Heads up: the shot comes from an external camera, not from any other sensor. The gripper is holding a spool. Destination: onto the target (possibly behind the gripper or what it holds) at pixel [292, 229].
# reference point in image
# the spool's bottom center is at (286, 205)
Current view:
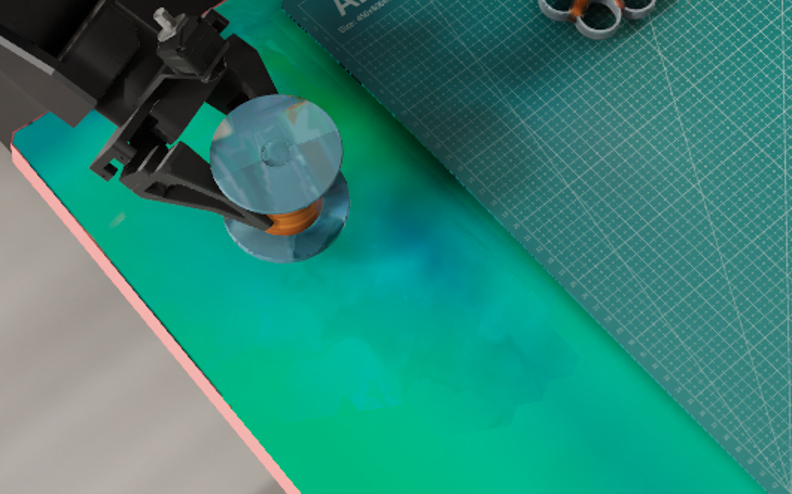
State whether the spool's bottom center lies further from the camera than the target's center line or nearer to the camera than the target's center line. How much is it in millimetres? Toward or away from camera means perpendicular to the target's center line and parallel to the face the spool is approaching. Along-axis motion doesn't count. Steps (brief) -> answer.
Bottom at (286, 205), target at (292, 229)
Gap along the axis ≈ 42.8 mm
Pushed straight on, it lands at (284, 238)
Its miss has a component of 9.5 px nearer to the camera
Scale that way ≈ 1.51 px/mm
Offset = 9.5 / 1.51 = 6.3 mm
So: 6.3 mm nearer
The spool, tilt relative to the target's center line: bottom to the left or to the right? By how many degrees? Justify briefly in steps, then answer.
Bottom at (286, 205)
50 mm back along its center line: (279, 166)
If it were straight, that would be at (288, 165)
The difference has a component of 8.7 px to the left
At about 1.78 px/mm, that's 8.7 / 1.78 = 4.9 mm
Its tail end leans asin(4.9 / 50) = 6° that way, so its bottom points to the right
So: 6° right
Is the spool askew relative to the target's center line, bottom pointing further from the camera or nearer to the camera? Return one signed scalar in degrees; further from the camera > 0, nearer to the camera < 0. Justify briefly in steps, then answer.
If it were straight, the spool would be seen about 27° from end-on
It's seen about 26° from end-on
Its tail end leans 27 - 26 = 1° nearer to the camera, so its bottom points further from the camera
So: 1
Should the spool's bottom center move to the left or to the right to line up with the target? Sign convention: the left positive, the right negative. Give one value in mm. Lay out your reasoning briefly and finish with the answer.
Bottom at (286, 205), target at (292, 229)
Gap along the axis ≈ 42.8 mm
Pushed straight on, it lands at (284, 238)
Its miss has a component of 6.7 px to the left
Scale that way ≈ 1.69 px/mm
Offset = 6.7 / 1.69 = 4.0 mm
So: -4.0
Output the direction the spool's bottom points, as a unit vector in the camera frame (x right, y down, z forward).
[0.01, 0.44, 0.90]
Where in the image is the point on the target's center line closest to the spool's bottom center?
(293, 196)
